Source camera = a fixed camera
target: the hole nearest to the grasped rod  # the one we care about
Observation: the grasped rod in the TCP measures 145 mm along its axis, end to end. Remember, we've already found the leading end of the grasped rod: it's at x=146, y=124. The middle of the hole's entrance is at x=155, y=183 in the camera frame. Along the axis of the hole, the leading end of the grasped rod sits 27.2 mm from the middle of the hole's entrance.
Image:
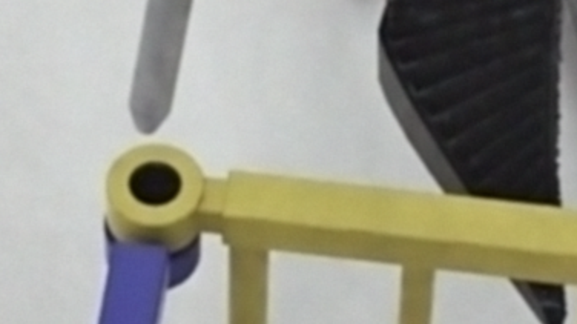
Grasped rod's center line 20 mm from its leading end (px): x=161, y=43
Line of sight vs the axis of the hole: 33.1°
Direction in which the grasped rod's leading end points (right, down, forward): [-0.13, 0.51, 0.85]
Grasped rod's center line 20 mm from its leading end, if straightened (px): x=145, y=40
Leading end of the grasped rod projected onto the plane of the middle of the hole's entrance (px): x=147, y=232
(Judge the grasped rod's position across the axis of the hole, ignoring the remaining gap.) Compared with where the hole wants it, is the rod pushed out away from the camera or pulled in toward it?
Pulled in
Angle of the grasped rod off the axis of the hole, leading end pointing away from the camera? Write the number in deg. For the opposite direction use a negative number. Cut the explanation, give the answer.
+1.2
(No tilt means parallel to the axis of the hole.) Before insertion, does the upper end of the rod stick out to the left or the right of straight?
right
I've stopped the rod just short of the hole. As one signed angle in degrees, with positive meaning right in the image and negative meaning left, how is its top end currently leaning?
6.3°
